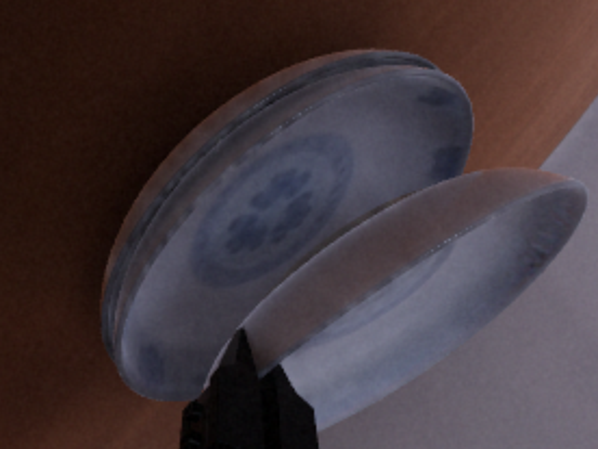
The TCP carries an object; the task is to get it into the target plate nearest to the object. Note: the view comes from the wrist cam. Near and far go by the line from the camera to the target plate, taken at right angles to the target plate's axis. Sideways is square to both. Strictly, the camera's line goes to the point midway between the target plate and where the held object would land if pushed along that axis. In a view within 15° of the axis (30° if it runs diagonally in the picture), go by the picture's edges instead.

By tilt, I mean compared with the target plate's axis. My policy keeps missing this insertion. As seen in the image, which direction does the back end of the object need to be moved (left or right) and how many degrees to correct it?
Right, 7.7 degrees

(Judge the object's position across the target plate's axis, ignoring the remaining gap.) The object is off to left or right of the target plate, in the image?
Right

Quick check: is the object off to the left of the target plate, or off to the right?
It's off to the right.

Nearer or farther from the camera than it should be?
farther

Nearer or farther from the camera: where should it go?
nearer
